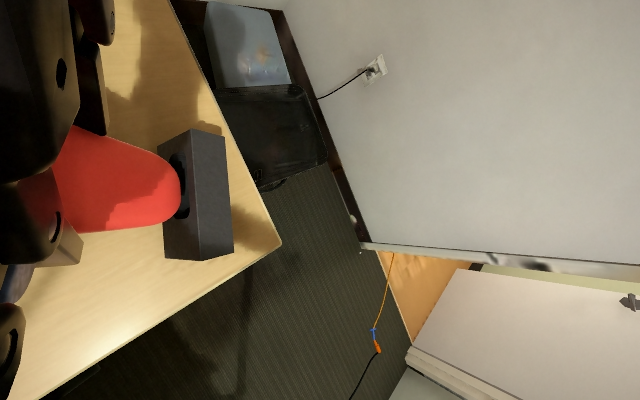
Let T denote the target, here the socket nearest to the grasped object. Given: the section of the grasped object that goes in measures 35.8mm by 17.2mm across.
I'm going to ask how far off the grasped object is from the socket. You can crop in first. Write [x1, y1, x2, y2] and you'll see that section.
[0, 90, 220, 310]
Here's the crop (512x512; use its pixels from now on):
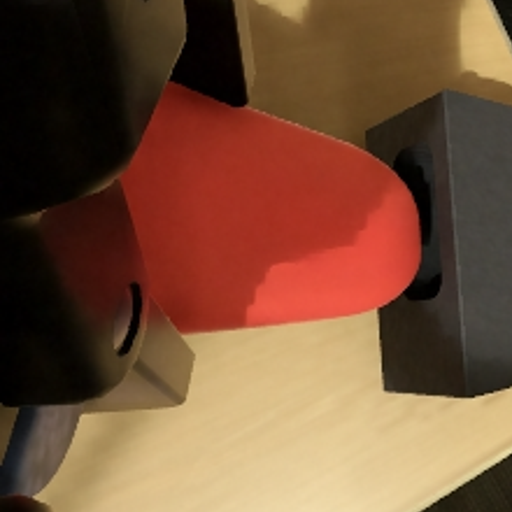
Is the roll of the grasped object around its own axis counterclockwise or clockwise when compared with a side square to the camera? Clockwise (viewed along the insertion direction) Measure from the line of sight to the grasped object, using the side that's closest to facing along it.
Counterclockwise
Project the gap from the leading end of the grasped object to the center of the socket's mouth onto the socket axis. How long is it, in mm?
4.6 mm
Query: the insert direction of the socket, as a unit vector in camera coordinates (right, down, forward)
[0.52, -0.02, 0.86]
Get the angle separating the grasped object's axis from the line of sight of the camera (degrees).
47
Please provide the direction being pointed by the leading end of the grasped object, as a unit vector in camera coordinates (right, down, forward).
[0.20, 0.07, 0.98]
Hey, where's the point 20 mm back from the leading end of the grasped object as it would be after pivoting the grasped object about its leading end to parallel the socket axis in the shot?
(287, 237)
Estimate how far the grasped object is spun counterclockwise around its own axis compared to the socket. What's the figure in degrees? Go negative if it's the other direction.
3
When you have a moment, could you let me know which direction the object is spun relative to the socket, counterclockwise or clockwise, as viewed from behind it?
Counterclockwise
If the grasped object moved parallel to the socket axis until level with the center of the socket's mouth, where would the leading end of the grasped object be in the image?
(419, 239)
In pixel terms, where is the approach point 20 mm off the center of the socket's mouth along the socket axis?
(313, 218)
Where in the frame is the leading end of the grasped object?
(397, 239)
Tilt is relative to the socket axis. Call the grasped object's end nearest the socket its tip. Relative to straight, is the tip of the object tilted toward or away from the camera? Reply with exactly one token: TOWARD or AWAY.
AWAY
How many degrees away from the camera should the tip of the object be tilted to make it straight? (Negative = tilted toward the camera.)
-20°
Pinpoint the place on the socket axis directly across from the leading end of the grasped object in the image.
(395, 221)
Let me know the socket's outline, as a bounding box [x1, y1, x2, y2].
[393, 142, 441, 301]
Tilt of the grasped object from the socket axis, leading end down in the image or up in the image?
Down
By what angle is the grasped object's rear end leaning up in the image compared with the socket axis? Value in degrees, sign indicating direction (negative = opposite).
6
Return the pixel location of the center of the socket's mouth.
(416, 222)
